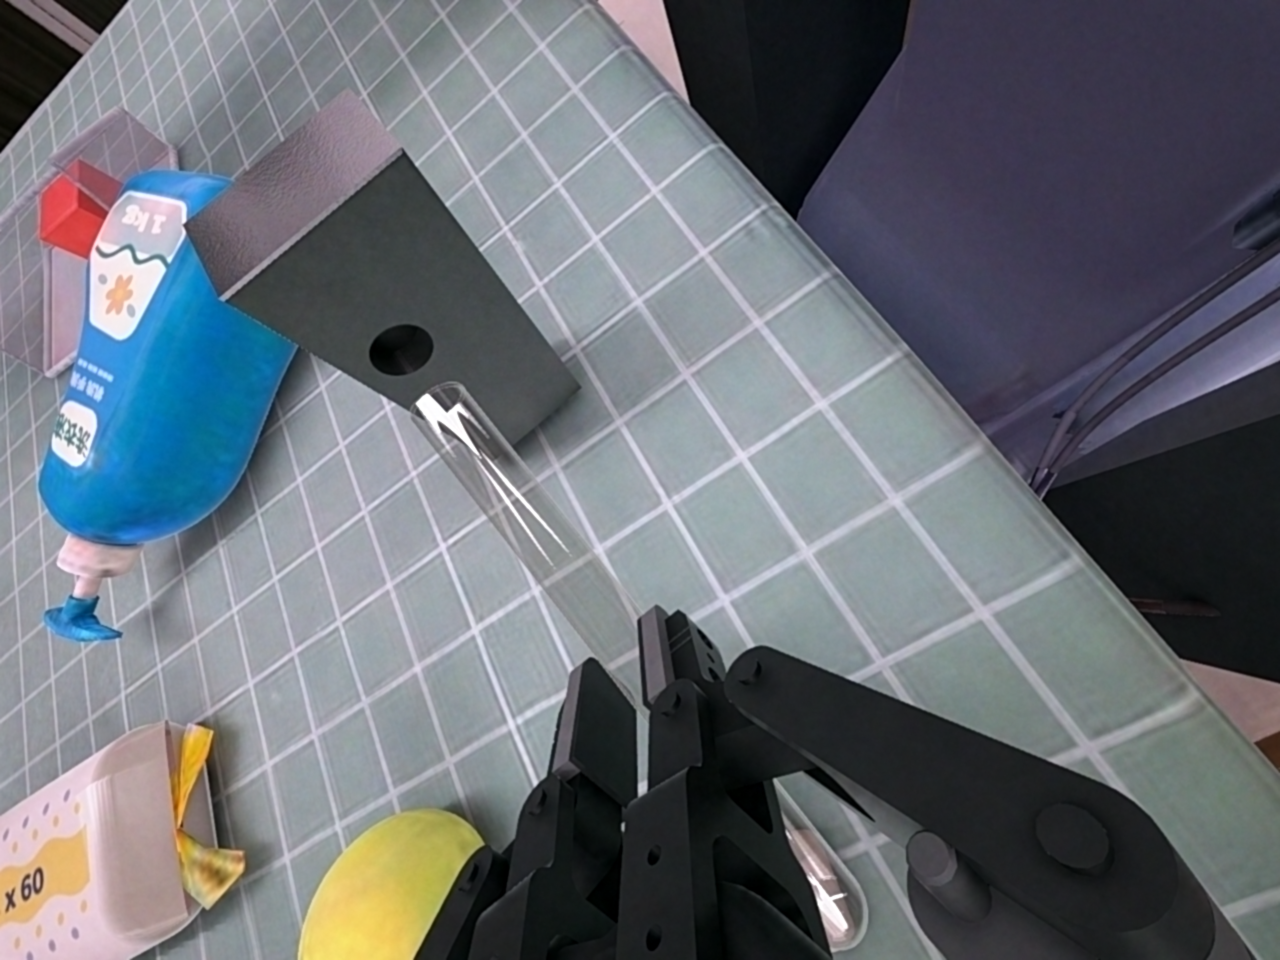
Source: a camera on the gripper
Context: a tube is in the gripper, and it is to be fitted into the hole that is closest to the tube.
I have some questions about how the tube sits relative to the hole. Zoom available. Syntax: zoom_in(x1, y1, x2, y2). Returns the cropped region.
zoom_in(280, 250, 610, 580)
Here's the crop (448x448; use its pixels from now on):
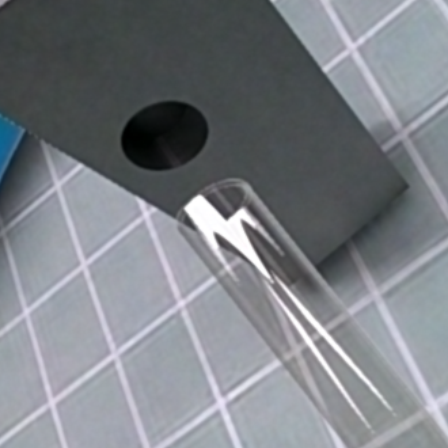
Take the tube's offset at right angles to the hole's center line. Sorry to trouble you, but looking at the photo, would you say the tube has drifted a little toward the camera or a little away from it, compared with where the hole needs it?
away
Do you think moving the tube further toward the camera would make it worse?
No
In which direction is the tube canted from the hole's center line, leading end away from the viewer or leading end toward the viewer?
toward
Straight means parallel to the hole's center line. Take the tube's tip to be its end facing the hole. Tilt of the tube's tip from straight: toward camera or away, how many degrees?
Toward, 14°
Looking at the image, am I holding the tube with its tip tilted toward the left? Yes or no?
Yes
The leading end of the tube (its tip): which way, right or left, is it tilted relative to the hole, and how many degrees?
Left, 4°
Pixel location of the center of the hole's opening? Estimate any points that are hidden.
(166, 137)
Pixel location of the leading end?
(213, 206)
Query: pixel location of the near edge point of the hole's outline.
(145, 106)
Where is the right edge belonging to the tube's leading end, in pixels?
(248, 184)
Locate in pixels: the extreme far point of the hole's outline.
(184, 164)
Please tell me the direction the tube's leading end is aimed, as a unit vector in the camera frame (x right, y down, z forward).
[-0.63, -0.77, 0.10]
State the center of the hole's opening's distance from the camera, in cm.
18.1 cm
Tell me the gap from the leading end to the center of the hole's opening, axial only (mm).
22 mm
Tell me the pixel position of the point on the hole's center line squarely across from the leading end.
(207, 197)
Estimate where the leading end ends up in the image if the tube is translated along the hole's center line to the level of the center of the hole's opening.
(172, 146)
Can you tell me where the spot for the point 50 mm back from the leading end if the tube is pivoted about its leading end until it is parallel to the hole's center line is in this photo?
(320, 365)
